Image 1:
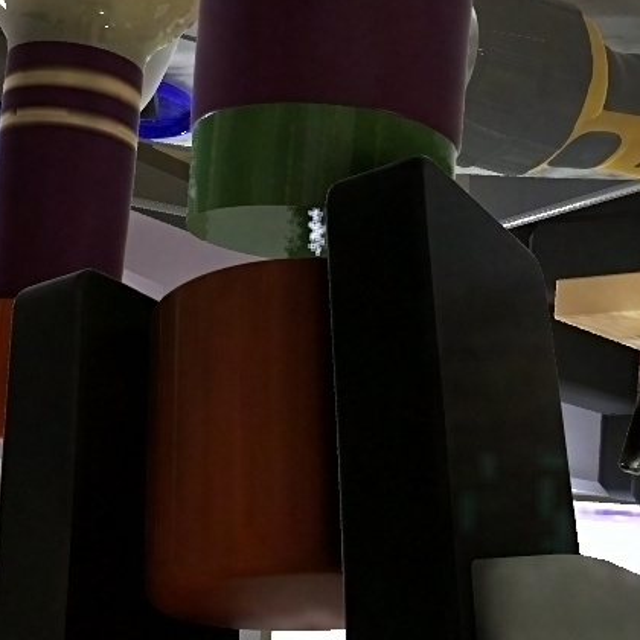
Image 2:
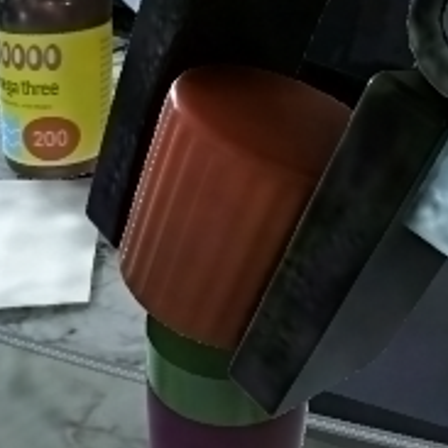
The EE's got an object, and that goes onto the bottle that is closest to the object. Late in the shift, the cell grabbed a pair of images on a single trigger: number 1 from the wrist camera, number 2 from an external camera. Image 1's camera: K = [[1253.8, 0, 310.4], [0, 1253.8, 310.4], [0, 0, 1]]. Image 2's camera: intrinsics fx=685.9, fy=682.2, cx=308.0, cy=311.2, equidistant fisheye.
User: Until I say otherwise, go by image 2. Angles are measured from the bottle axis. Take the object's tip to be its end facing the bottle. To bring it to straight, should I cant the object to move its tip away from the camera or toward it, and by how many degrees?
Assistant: Tip toward the camera, 3°
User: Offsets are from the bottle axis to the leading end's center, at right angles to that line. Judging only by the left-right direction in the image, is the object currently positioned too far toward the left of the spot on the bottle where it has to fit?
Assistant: Yes
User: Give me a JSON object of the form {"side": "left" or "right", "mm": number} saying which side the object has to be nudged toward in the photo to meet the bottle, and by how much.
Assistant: {"side": "right", "mm": 1.6}
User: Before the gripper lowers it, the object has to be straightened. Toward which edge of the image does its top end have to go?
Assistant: Left
